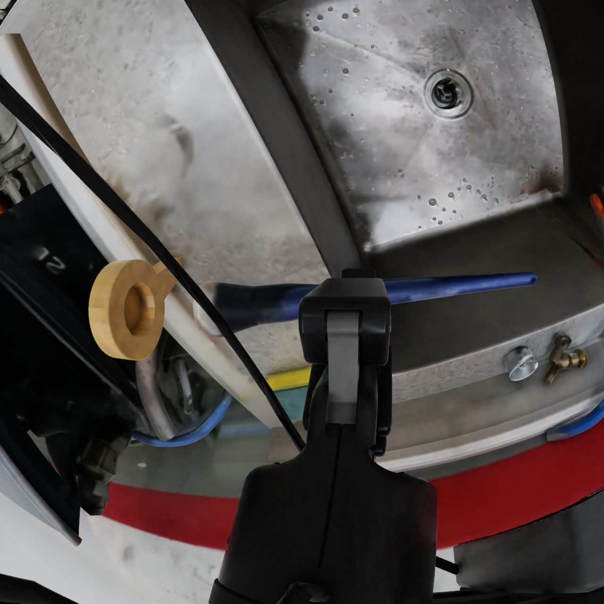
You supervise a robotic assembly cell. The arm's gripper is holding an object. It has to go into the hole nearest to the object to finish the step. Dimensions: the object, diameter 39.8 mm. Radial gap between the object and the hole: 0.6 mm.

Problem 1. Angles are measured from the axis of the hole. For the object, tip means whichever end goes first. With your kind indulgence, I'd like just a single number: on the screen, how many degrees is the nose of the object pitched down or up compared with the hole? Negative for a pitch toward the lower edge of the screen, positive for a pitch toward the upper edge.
-6°

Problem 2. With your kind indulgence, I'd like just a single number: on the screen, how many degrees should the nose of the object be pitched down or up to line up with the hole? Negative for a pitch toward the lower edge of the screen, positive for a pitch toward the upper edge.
+6°

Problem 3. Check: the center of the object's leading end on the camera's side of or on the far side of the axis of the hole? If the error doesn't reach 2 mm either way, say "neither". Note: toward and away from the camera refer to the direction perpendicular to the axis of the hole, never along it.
far side

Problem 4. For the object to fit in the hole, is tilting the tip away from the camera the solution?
No

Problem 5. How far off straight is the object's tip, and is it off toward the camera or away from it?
4°, away from the camera
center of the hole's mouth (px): [140, 310]
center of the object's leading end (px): [202, 310]
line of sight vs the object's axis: 63°
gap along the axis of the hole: 46 mm
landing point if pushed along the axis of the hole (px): [149, 309]
